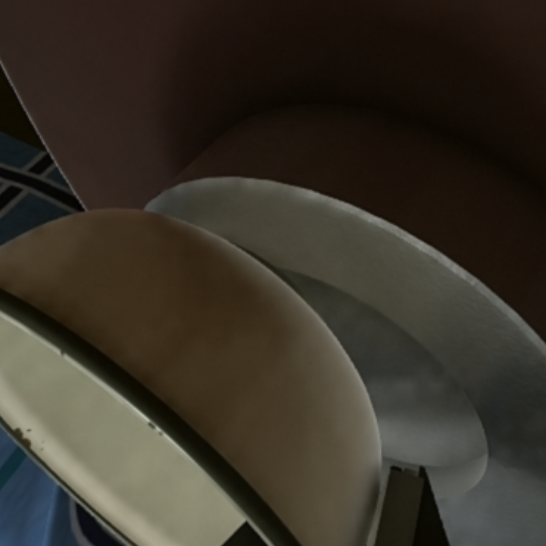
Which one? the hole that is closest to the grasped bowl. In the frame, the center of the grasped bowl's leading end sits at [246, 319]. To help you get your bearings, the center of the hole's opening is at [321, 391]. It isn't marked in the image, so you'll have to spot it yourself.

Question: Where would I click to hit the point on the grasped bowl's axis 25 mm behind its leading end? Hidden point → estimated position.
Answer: [183, 392]
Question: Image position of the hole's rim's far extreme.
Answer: [275, 435]
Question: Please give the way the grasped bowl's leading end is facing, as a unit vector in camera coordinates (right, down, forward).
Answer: [0.59, -0.65, 0.47]
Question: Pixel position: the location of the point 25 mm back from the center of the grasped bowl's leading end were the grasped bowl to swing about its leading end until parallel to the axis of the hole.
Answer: [184, 393]
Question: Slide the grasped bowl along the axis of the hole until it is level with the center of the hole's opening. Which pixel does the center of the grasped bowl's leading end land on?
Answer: [249, 315]
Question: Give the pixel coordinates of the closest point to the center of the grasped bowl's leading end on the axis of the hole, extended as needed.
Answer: [318, 394]
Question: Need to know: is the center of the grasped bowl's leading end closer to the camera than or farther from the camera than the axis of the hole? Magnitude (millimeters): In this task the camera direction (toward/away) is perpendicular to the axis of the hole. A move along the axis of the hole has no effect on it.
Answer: 8.7 mm closer
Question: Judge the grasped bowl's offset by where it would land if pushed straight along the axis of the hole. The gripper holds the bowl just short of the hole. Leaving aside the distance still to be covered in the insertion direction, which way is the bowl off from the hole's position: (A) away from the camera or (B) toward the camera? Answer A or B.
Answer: B
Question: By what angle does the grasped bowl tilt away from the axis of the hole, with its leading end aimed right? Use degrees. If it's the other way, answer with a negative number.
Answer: 1
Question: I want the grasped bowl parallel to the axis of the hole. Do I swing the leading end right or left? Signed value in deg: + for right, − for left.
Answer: -1
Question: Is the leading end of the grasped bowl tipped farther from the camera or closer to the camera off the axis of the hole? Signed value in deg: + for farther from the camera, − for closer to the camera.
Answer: 0
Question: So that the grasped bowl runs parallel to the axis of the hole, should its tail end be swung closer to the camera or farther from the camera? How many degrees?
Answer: 0 degrees
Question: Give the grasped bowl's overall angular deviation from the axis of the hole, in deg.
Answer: 1
